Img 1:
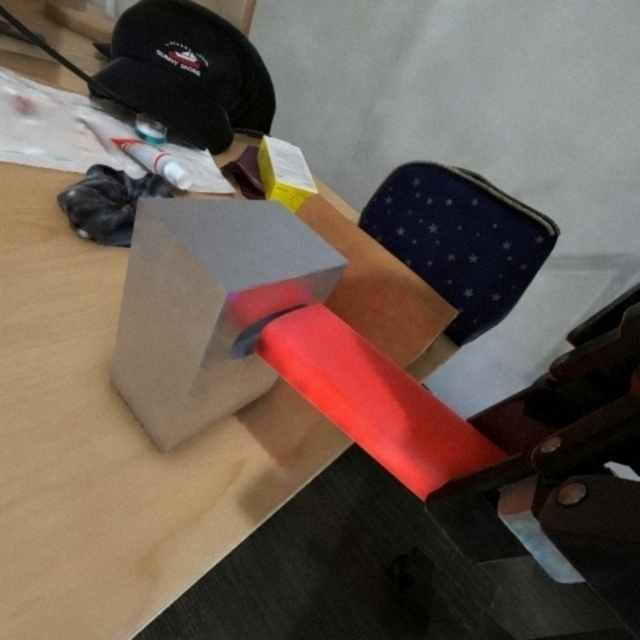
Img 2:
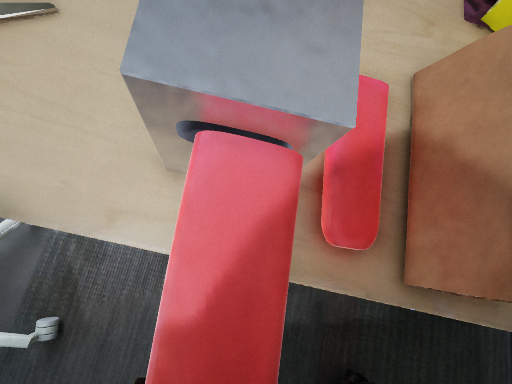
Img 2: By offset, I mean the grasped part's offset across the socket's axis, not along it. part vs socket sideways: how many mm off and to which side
6.3 mm, right

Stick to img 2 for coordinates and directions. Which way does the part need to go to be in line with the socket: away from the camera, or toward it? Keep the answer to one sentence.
It needs to go away from the camera.

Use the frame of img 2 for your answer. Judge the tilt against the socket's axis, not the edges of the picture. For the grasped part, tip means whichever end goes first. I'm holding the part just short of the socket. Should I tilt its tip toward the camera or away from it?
Toward the camera.

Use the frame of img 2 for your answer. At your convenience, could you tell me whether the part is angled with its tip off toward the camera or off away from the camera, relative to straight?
Away
